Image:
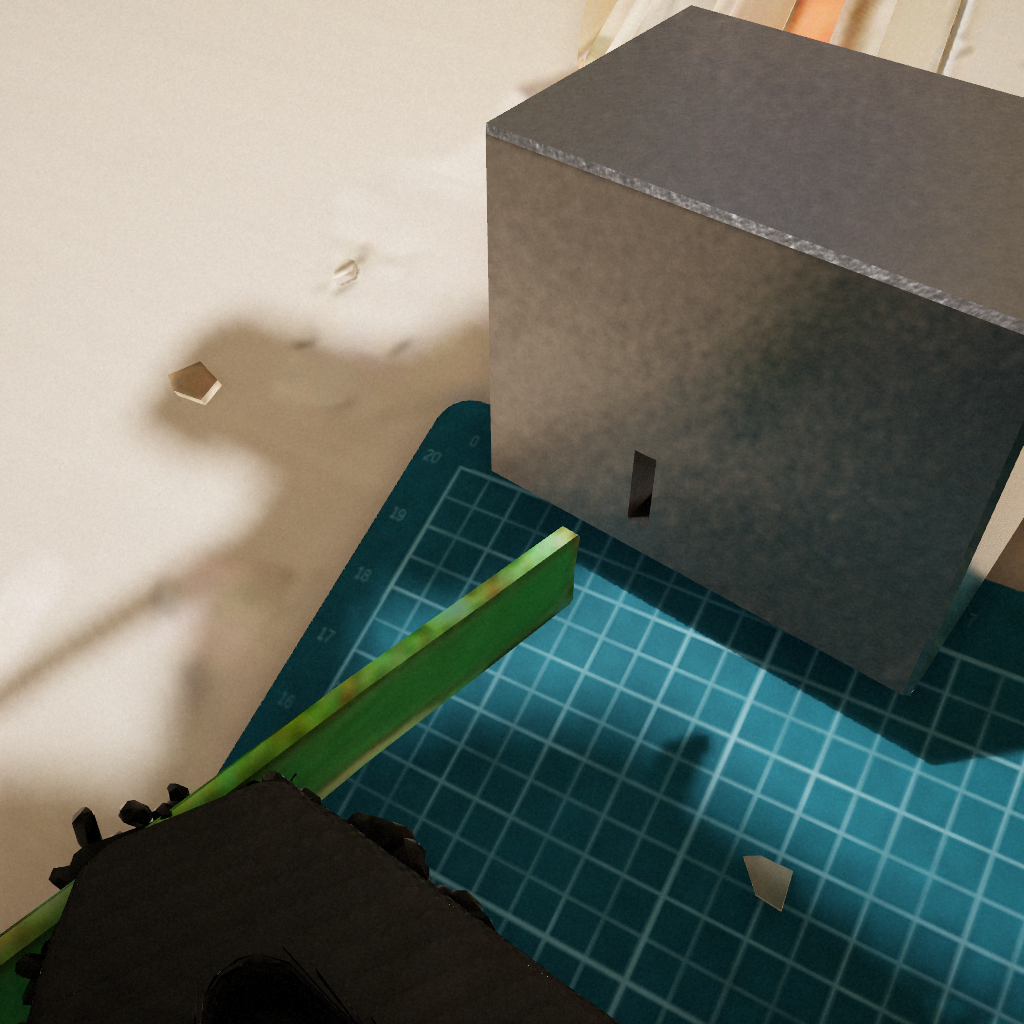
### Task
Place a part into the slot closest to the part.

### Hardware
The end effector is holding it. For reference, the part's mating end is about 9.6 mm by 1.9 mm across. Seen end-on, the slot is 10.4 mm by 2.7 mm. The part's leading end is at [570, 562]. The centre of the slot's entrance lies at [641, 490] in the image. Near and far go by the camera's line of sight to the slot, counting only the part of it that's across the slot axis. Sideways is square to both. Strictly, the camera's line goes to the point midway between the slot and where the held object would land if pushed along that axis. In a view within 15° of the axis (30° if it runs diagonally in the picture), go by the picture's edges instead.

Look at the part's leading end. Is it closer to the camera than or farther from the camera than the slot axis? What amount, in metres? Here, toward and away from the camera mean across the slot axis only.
Closer, 0.0046 m
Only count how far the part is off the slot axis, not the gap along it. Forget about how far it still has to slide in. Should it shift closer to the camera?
No
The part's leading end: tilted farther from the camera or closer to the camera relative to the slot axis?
Farther
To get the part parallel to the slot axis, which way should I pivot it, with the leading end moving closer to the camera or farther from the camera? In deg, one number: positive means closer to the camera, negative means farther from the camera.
5.1
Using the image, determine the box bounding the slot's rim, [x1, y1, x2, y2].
[627, 449, 656, 528]
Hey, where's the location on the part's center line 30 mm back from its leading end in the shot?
[339, 738]
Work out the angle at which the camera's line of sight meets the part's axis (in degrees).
51.3°
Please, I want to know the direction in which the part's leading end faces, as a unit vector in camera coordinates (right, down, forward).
[0.65, -0.44, 0.61]
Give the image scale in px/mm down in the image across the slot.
9.1
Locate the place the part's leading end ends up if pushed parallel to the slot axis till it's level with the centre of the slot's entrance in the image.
[662, 471]
